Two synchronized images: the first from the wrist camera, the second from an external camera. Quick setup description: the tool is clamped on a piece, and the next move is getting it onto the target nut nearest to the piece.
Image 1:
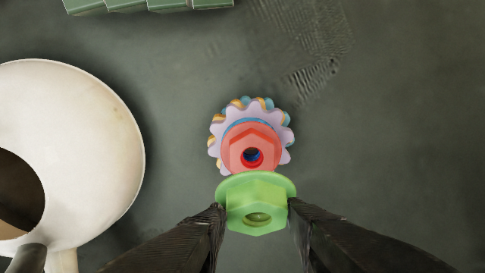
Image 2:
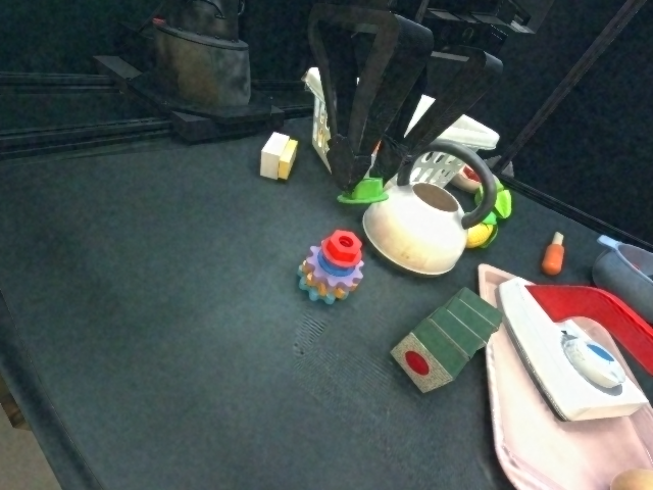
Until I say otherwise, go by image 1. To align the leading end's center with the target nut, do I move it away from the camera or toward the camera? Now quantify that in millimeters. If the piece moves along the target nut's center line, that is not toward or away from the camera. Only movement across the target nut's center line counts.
1.8 mm toward
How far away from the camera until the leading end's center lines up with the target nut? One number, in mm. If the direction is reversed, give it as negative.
-1.8
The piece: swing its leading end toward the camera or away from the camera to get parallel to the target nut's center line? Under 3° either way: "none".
away
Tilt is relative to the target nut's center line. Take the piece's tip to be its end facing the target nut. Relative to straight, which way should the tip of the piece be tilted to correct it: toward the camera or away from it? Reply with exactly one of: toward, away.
away
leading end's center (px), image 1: (255, 193)
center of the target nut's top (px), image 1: (251, 158)
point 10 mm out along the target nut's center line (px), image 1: (252, 165)
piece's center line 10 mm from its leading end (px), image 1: (256, 213)
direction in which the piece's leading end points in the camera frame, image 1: [-0.02, -0.73, 0.68]
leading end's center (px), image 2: (362, 199)
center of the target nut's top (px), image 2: (346, 240)
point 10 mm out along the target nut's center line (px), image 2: (350, 231)
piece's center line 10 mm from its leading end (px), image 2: (362, 184)
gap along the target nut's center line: 39.0 mm
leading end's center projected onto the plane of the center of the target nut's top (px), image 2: (345, 239)
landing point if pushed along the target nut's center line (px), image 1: (252, 161)
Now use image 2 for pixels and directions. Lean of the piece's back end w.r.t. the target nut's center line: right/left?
left
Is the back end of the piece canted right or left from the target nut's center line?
left
